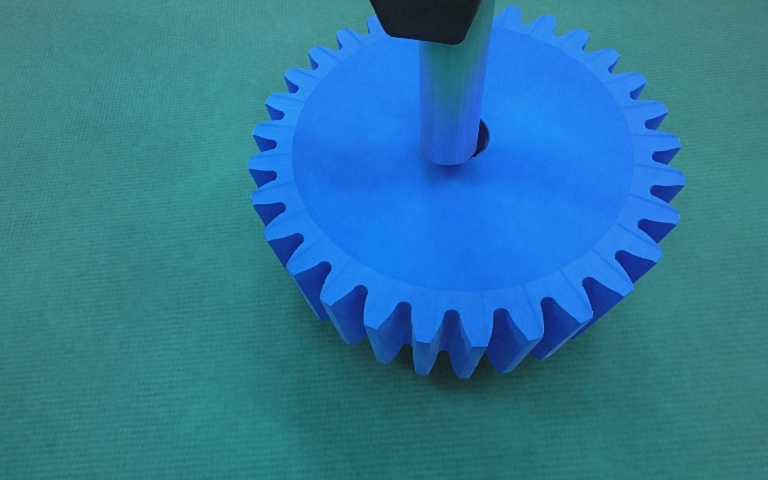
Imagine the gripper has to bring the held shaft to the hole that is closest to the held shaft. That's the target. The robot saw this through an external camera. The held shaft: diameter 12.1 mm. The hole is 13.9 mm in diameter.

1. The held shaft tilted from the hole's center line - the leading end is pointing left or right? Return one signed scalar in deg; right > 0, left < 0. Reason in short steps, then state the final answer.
Leading end at (447, 146)
20 mm back along its center line: (452, 62)
If it were straight, that would be at (454, 72)
The difference has a component of 2.9 px left
At about 5.7 px/mm, that's 2.9 / 5.7 = 0.5 mm
Its rear end leans asin(0.5 / 20) = 1° that way, so its leading end points right
Answer: 1

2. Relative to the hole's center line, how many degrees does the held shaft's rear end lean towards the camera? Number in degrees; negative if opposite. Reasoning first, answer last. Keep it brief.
Leading end at (447, 146)
20 mm back along its center line: (452, 62)
If it were straight, that would be at (454, 72)
The difference has a component of 10.9 px farther from the camera
At about 4.03 px/mm, that's 10.9 / 4.03 = 2.7 mm
Its rear end leans asin(2.7 / 20) = 8° that way, so its leading end points closer to the camera
Answer: -8

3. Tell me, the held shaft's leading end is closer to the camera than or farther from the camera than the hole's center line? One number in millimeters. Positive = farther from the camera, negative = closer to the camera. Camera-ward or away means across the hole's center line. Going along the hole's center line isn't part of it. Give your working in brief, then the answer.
Leading end at (447, 146), hole at (456, 134)
Gap along the axis ≈ 4.1 mm
Pushed straight in, it lands at (446, 158)
Its miss has a component of 24.3 px closer to the camera
Scale that way ≈ 3.49 px/mm
Offset = 24.3 / 3.49 = 7.0 mm
Answer: -7.0

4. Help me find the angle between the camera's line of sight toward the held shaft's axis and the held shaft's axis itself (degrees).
47

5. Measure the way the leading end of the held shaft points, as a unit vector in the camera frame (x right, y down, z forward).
[0.07, 0.58, 0.81]

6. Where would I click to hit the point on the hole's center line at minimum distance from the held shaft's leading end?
(458, 122)

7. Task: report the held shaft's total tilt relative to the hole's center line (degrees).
8
